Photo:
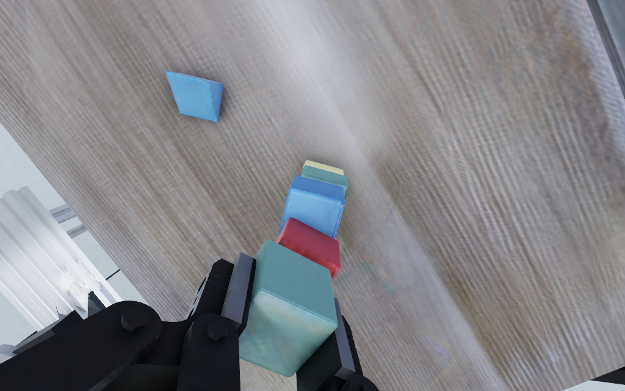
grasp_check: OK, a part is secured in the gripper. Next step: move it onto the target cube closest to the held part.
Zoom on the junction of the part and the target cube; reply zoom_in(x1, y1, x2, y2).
zoom_in(210, 180, 390, 360)
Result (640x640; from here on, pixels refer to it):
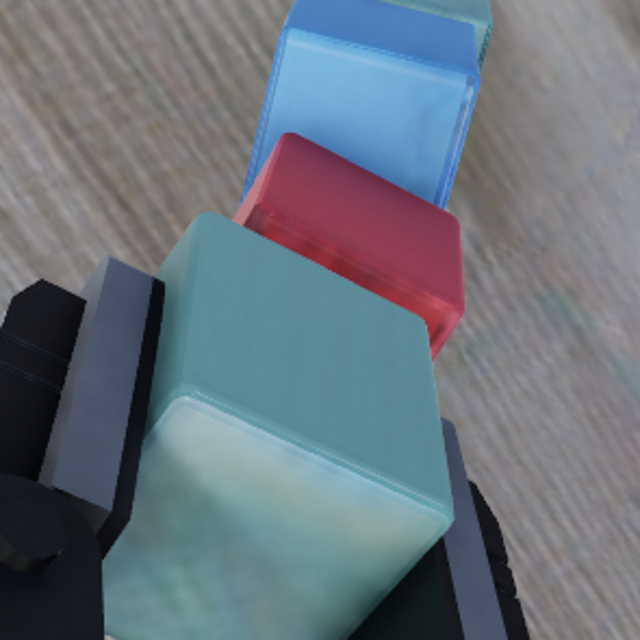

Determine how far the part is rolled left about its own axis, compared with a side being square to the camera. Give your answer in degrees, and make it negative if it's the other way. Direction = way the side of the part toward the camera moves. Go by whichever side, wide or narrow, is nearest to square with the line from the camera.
-27.0

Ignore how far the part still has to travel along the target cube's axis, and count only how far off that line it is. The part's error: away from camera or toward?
Toward the camera.

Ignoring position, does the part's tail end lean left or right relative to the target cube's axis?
Right

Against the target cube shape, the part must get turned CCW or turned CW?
CCW

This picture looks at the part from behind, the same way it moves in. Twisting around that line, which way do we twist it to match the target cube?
Counterclockwise.

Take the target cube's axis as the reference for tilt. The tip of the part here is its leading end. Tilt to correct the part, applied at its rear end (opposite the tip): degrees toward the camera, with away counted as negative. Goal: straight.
8.7°

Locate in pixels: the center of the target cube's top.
(308, 352)

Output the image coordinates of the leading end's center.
(249, 355)

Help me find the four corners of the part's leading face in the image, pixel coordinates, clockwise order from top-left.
(204, 198), (433, 318), (288, 492), (70, 391)

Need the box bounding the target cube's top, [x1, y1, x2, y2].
[155, 204, 466, 491]

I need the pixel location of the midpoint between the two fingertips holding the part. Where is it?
(236, 439)

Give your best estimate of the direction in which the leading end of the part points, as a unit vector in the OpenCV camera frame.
[-0.03, -0.43, 0.90]

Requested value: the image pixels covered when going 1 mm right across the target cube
8.0

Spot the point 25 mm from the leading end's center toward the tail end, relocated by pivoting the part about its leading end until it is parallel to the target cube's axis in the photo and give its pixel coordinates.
(209, 492)

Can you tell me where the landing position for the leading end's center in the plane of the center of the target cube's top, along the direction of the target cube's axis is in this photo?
(264, 303)
